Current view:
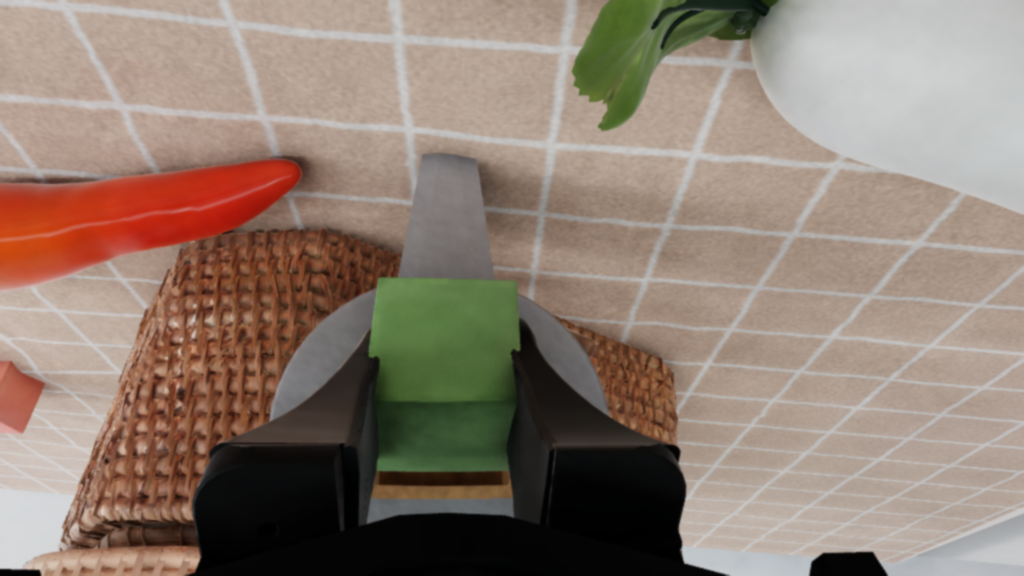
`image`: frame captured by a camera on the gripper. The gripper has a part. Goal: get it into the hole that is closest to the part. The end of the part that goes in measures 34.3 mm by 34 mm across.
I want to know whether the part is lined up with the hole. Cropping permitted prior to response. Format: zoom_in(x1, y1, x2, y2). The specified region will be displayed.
zoom_in(300, 270, 590, 560)
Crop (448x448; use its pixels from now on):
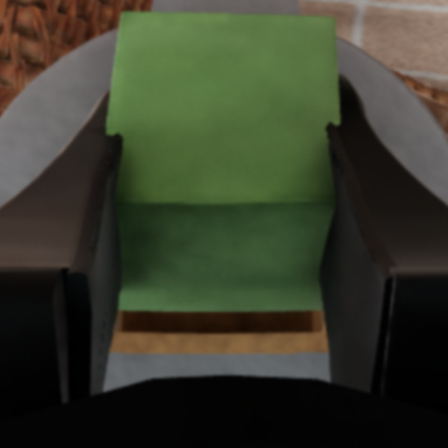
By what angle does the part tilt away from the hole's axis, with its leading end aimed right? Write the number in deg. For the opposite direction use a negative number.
1.5
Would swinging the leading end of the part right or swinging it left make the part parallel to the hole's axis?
left
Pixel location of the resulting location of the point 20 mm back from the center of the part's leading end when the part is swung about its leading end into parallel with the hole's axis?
(228, 174)
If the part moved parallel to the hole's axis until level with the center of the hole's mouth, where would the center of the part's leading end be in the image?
(224, 243)
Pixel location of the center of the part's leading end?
(225, 221)
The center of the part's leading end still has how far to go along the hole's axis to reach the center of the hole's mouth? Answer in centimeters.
1.09 cm
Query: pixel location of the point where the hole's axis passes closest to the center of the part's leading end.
(222, 208)
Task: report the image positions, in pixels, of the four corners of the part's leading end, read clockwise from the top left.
(133, 137), (320, 139), (326, 313), (117, 313)
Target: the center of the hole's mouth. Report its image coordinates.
(221, 231)
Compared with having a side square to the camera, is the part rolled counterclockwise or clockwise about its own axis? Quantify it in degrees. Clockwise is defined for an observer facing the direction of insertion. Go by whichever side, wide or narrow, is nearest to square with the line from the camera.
1.3° clockwise
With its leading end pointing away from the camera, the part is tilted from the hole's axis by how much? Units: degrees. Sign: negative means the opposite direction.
-9.6
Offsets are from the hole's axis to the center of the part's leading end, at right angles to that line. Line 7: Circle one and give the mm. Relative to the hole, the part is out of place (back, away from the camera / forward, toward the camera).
Forward, toward the camera, 2.2 mm
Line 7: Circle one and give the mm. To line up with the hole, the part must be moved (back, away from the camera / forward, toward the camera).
Back, away from the camera, 2.2 mm
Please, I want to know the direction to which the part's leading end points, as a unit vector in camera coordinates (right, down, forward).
[-0.07, 0.64, 0.76]
